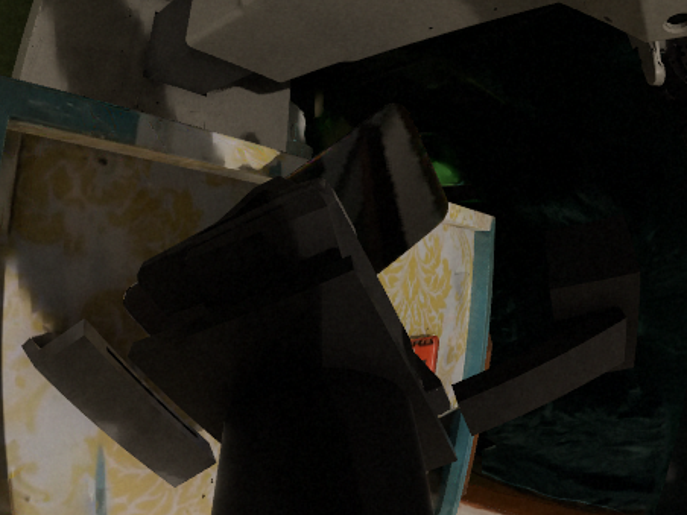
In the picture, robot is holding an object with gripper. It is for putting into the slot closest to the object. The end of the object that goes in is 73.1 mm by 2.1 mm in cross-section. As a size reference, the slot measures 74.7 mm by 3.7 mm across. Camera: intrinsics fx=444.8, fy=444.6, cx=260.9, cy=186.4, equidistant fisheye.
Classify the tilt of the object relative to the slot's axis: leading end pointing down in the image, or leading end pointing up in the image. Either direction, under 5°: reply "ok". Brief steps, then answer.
Leading end at x=162, y=350
50 mm back along its center line: x=247, y=293
If it were straight, that would be at x=247, y=292
The difference has a component of 1.2 px down in the image
At about 2.09 px/mm, that's 1.2 / 2.09 = 0.6 mm
Its rear end leans asin(0.6 / 50) = 1° that way, so its leading end points up in the image
=> ok
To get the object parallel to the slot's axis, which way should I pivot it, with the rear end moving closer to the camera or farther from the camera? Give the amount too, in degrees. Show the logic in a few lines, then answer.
If it were straight, the object would be seen about 78° from end-on
It's seen about 74° from end-on
Its rear end leans 78 - 74 = 4° closer to the camera, so its leading end points farther from the camera
=> 4° farther
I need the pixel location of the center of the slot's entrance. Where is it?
x=155, y=398
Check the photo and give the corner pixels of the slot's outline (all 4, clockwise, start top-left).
x=106, y=346, x=197, y=435, x=199, y=440, x=106, y=350
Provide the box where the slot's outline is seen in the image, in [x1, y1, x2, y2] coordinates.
[106, 346, 199, 440]
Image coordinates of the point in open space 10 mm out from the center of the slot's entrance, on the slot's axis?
x=171, y=387
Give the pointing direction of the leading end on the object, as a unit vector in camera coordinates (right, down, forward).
[-0.81, 0.57, -0.10]
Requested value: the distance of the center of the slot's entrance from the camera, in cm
22.8 cm
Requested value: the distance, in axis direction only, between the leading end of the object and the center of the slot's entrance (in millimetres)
18.0
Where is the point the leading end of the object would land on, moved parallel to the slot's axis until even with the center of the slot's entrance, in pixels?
x=133, y=370
